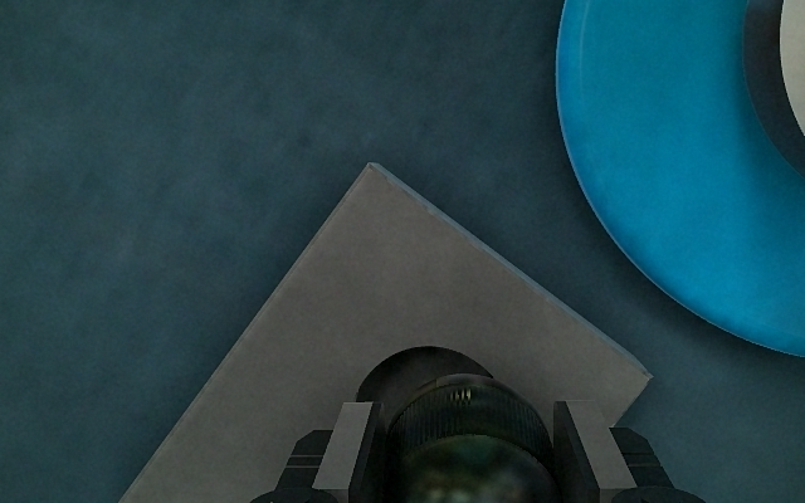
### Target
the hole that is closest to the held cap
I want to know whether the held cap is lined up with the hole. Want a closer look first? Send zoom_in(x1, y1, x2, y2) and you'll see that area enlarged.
zoom_in(310, 93, 720, 503)
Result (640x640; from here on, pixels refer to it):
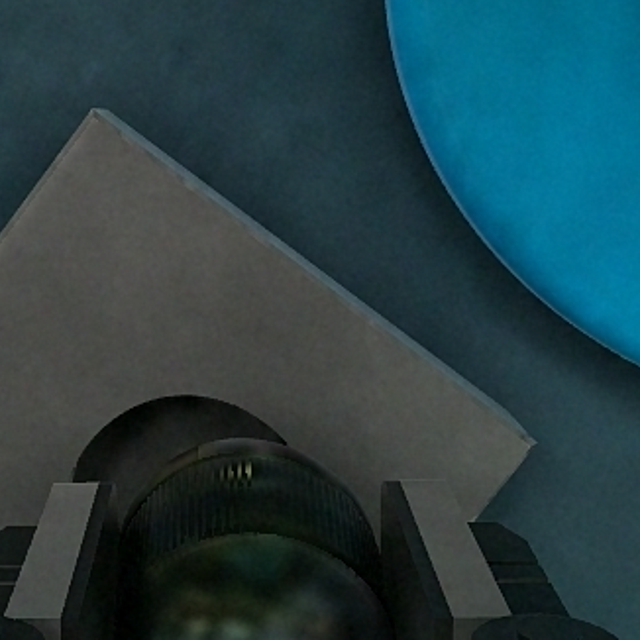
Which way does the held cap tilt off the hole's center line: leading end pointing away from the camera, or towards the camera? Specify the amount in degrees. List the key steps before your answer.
Leading end at (247, 555)
10 mm back along its center line: (249, 603)
If it were straight, that would be at (248, 585)
The difference has a component of 18.5 px away from the camera
At about 9.02 px/mm, that's 18.5 / 9.02 = 2.1 mm
Its back end leans asin(2.1 / 10) = 12° that way, so its leading end points towards the camera
So: 12° towards
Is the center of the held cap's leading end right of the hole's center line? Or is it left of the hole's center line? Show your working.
Leading end at (247, 555), hole at (191, 529)
Gap along the axis ≈ 10.0 mm
Pushed straight in, it lands at (247, 529)
Its miss has a component of 55.9 px right
Scale that way ≈ 8.21 px/mm
Offset = 55.9 / 8.21 = 6.8 mm
So: Right
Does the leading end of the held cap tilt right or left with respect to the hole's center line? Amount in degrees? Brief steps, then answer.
Leading end at (247, 555)
10 mm back along its center line: (249, 603)
If it were straight, that would be at (248, 585)
The difference has a component of 1.6 px right
At about 9.32 px/mm, that's 1.6 / 9.32 = 0.2 mm
Its back end leans asin(0.2 / 10) = 1° that way, so its leading end points left
So: 1° left
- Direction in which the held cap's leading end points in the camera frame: [0.05, -0.30, 0.95]
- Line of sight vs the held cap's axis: 30°
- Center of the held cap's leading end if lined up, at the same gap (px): (188, 555)
